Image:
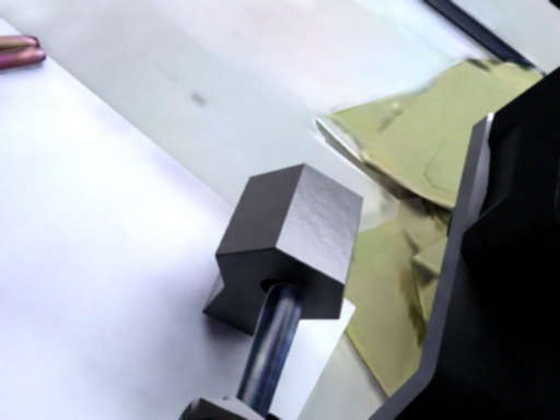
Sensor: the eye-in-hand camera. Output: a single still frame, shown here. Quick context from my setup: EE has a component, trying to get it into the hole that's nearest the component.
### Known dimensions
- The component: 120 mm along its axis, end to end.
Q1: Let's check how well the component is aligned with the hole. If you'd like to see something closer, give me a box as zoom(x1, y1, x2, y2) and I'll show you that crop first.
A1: zoom(170, 200, 390, 420)
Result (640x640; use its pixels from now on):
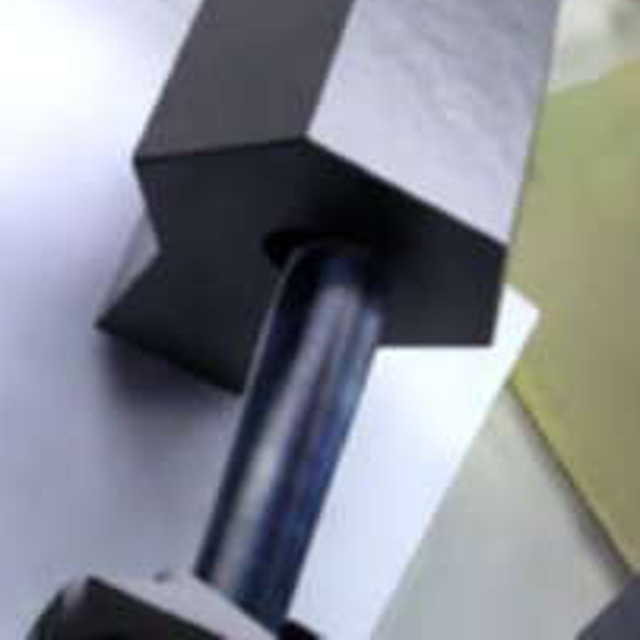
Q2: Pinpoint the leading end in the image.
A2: [345, 263]
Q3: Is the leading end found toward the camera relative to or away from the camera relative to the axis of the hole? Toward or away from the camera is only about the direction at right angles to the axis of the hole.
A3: Toward
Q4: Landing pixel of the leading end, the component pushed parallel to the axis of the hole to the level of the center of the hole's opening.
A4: [347, 255]
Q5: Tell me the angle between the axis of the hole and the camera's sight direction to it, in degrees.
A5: 64 degrees
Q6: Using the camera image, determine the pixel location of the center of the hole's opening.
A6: [317, 259]
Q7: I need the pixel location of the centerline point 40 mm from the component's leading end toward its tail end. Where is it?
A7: [254, 540]
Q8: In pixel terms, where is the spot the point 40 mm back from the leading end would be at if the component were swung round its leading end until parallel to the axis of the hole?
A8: [259, 542]
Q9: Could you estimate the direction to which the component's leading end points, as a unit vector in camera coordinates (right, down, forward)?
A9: [0.29, -0.75, 0.60]
